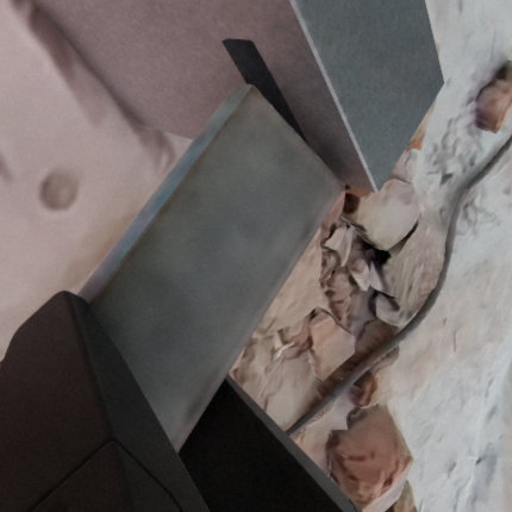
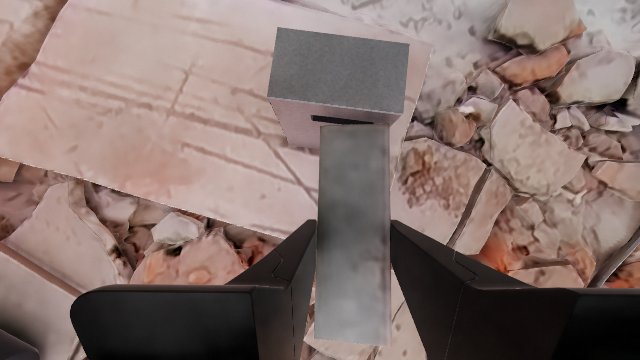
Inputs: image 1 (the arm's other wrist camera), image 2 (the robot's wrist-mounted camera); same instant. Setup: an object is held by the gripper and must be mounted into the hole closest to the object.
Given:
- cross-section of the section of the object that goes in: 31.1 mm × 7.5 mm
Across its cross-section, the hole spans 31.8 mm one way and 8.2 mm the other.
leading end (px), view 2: [354, 125]

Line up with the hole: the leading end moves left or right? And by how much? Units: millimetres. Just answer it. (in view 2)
5.2 mm left

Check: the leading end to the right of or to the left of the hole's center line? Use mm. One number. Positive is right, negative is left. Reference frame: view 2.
5.2
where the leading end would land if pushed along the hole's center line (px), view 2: [355, 119]
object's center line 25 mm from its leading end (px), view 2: [354, 180]
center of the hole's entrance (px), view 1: [272, 103]
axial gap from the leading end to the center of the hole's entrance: 2.8 mm

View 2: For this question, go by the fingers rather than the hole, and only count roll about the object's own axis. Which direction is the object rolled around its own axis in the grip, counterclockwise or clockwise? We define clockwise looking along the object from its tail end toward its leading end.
counterclockwise
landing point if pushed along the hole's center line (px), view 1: [301, 125]
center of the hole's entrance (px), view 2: [343, 121]

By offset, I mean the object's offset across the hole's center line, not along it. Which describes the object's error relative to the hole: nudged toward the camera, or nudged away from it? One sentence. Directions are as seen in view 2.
It's nudged toward the camera.
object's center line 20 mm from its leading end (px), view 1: [233, 224]
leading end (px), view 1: [293, 136]
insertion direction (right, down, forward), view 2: [0.12, -0.99, 0.10]

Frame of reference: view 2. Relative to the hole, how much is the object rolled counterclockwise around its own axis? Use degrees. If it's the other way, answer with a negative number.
11.4

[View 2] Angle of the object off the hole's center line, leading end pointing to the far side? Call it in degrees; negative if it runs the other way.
-6.0

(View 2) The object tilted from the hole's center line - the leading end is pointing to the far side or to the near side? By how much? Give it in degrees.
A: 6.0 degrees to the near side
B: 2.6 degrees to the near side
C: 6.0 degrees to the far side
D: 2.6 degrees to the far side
A
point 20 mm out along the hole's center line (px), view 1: [211, 185]
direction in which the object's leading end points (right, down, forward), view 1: [0.55, -0.81, 0.20]
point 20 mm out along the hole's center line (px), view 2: [338, 162]

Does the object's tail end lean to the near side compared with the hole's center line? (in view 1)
no

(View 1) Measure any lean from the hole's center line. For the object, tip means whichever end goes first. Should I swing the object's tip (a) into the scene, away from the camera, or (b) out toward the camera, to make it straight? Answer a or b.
a
